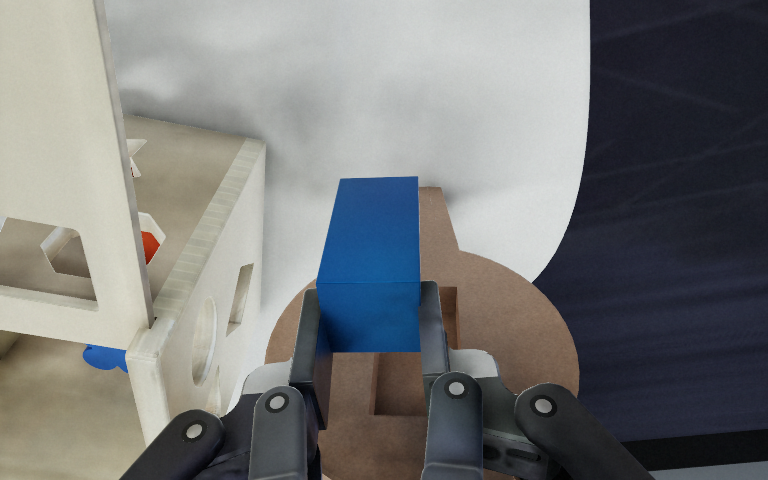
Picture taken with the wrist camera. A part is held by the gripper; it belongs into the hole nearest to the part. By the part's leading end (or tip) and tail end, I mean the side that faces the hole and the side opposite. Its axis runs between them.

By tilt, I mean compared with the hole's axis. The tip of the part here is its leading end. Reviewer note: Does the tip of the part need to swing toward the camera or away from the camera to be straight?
The tip needs to swing 3° away from the camera.

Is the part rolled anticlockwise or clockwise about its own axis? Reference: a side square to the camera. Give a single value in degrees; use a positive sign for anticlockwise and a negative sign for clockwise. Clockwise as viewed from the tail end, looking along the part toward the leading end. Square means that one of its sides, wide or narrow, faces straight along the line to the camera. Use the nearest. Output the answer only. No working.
-6

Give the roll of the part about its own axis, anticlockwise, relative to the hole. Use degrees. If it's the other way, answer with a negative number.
1

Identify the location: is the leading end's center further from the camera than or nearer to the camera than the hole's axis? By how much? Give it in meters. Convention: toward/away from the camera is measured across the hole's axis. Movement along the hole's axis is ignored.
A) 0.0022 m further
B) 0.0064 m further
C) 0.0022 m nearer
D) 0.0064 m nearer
A

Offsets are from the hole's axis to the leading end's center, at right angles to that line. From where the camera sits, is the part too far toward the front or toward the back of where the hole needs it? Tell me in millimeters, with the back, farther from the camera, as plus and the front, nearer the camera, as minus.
+2.2 mm
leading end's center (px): [379, 289]
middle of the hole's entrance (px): [417, 343]
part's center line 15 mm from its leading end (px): [376, 256]
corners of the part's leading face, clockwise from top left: [347, 240], [419, 239], [421, 353], [328, 353]
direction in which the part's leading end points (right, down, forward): [0.06, 0.80, 0.59]
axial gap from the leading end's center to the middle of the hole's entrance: 0.0283 m
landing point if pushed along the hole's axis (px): [384, 340]
